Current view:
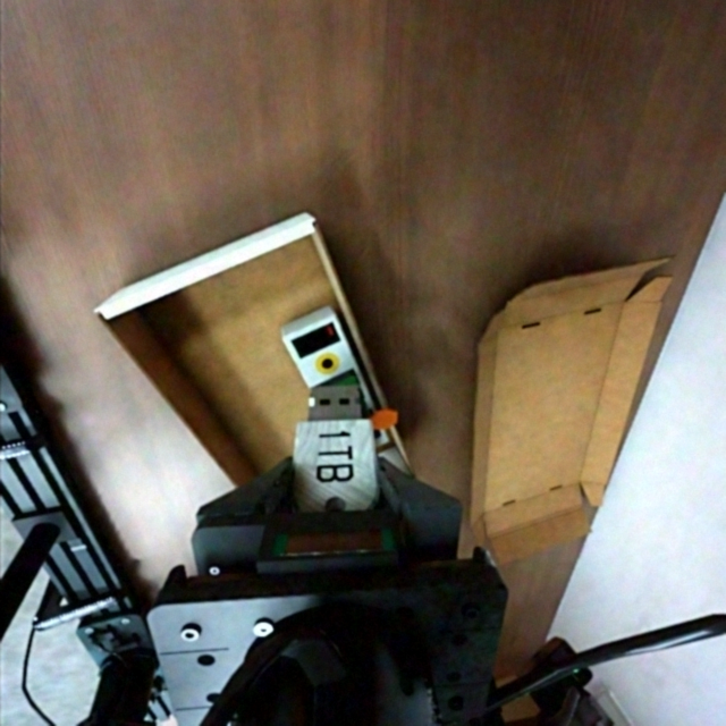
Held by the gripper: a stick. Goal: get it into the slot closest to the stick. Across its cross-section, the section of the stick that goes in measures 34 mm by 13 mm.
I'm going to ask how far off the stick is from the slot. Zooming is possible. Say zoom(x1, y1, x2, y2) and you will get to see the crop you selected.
zoom(240, 250, 540, 550)
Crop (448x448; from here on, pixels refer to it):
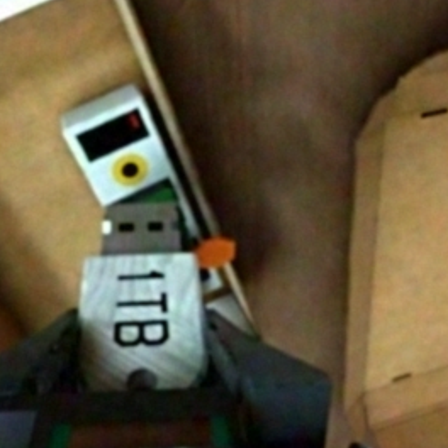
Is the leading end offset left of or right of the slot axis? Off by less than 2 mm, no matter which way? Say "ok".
ok
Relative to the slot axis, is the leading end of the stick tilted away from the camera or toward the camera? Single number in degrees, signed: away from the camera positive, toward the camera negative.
-6
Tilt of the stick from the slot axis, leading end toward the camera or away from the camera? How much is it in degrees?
Toward, 6°
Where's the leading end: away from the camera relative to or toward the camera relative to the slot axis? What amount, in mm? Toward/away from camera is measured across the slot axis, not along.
0.0 mm
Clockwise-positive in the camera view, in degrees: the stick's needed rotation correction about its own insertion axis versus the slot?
-20°
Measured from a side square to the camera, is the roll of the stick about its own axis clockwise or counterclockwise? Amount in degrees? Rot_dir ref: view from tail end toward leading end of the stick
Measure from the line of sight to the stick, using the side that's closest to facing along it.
Counterclockwise, 1°
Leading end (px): (141, 211)
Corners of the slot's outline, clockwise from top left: (78, 136), (136, 110), (147, 134), (90, 160)
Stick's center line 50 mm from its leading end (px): (141, 292)
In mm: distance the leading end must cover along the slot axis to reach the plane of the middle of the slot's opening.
Can't tell exactly from this far: roughly 77 to 112 mm. A closer look would settle it.
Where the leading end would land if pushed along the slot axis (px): (113, 135)
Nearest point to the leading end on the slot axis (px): (141, 211)
